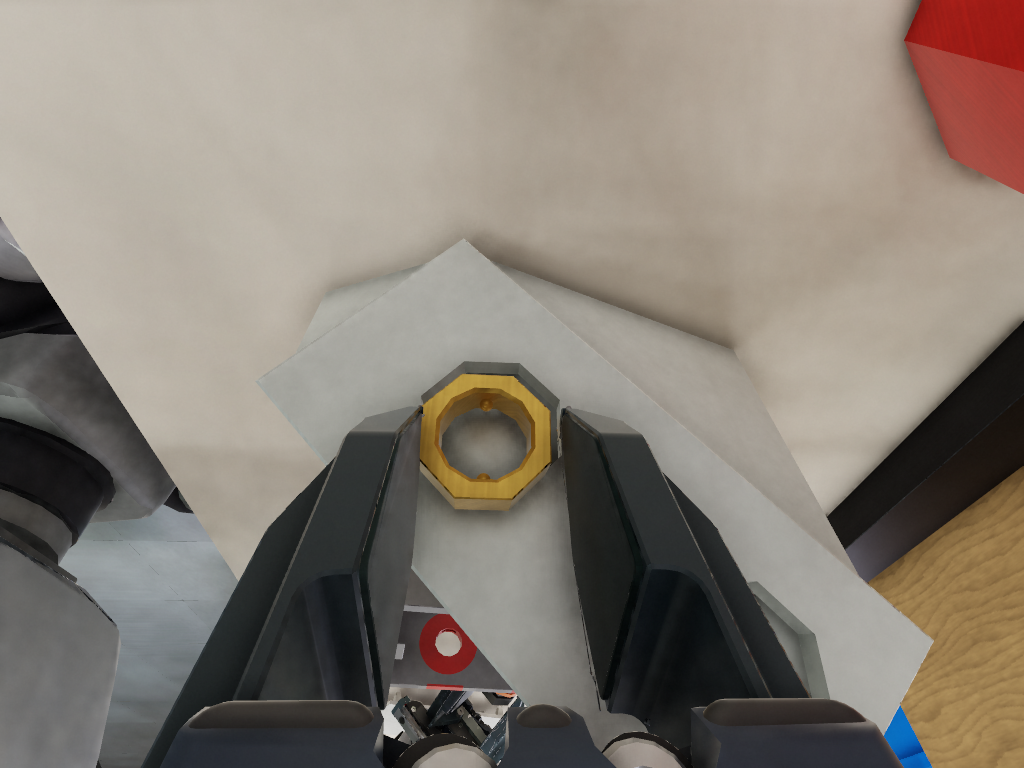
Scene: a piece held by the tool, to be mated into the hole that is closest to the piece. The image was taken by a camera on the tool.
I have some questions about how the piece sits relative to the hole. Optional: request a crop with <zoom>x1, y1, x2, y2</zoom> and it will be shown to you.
<zoom>220, 240, 600, 620</zoom>
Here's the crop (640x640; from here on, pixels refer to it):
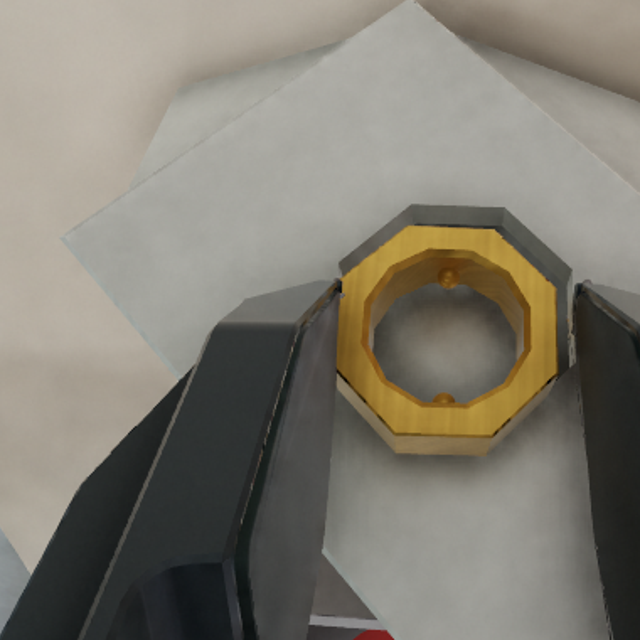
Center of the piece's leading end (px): [444, 351]
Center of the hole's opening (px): [454, 311]
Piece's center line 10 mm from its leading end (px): [447, 324]
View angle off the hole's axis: 21 deg
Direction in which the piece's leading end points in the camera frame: [-0.08, 0.45, 0.89]
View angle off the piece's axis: 19 deg
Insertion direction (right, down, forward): [-0.05, 0.44, 0.90]
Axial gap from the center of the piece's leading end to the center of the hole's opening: 1.7 mm
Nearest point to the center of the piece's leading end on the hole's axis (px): [454, 306]
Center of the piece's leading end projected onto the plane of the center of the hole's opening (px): [444, 355]
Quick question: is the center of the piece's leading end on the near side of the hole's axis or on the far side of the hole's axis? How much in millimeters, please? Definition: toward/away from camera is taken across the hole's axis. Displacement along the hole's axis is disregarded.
6.4 mm to the near side
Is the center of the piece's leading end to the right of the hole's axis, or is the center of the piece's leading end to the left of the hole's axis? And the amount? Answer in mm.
1.3 mm left
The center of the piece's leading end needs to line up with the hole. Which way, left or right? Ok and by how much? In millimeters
1.3 mm right
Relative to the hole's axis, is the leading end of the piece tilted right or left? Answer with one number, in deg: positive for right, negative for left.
-2
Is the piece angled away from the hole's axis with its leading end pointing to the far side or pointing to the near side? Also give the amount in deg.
0 deg
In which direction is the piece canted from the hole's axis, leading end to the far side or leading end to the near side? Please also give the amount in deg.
0 deg
